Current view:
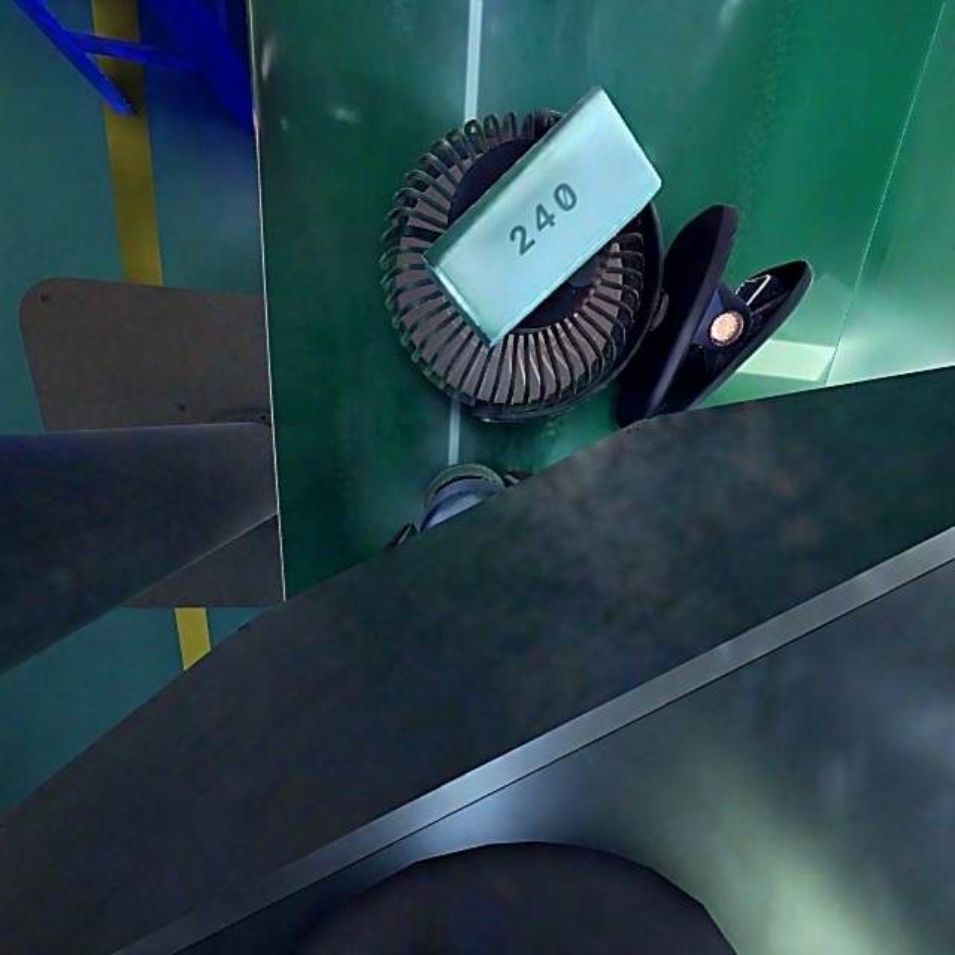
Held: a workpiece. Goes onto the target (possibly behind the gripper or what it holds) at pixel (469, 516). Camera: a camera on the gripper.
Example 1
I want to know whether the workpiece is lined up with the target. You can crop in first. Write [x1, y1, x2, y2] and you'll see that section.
[380, 440, 560, 620]
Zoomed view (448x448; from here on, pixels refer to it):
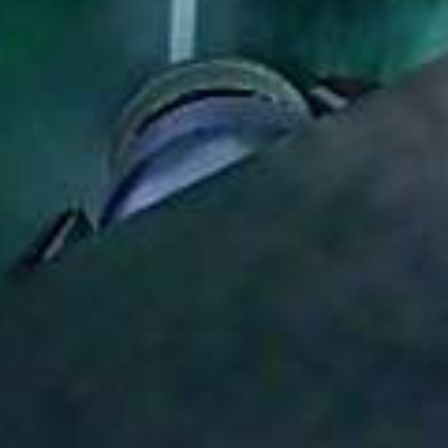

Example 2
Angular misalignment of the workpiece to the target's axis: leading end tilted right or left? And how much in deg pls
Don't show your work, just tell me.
Left, 1°
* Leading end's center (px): (231, 220)
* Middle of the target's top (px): (223, 190)
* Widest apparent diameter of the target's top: 223 px
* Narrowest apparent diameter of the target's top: 209 px
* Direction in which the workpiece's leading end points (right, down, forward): [-0.13, -0.26, 0.96]
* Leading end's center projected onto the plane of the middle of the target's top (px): (226, 194)
